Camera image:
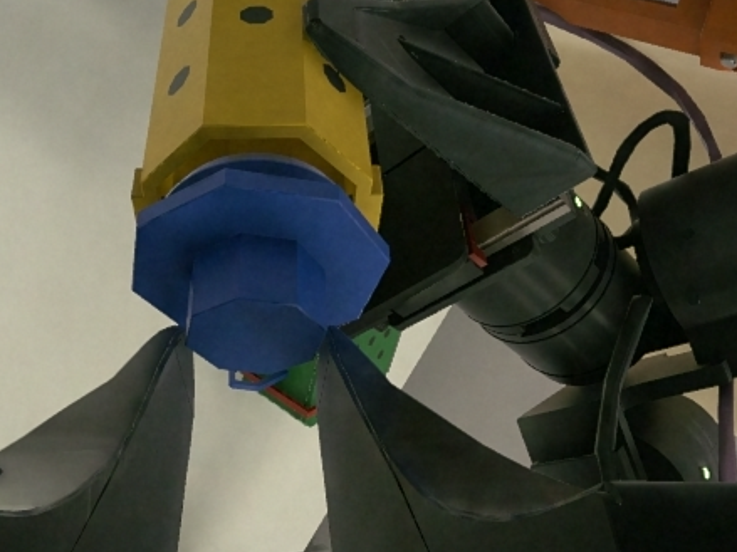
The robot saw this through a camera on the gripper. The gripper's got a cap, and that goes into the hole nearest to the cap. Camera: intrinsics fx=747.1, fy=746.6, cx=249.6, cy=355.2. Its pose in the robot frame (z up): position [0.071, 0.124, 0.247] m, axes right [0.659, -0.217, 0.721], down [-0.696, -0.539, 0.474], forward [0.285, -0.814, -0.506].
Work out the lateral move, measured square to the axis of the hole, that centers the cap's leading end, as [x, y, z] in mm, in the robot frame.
[-1.0, -4.9, -0.8]
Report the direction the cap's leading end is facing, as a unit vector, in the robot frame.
[0.76, 0.04, -0.65]
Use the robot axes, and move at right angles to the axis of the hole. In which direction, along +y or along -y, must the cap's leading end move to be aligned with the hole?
-y
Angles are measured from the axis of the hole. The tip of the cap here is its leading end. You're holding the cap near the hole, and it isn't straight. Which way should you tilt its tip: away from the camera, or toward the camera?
away
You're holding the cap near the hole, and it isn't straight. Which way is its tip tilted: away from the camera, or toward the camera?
toward
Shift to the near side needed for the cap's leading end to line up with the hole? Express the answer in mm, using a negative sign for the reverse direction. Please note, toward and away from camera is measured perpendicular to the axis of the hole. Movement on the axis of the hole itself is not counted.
-5.0
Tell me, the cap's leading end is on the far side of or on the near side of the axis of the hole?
near side
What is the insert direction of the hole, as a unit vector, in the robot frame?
[0.74, -0.04, -0.67]
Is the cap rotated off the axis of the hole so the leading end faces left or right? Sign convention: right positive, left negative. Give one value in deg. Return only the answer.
0
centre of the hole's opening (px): (256, 217)
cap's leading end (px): (257, 216)
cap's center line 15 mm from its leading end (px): (256, 277)
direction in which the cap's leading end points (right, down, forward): [0.02, -0.86, 0.52]
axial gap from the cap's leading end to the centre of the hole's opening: 5.0 mm
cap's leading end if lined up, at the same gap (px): (256, 235)
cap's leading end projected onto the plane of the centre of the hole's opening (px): (257, 199)
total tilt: 5 degrees
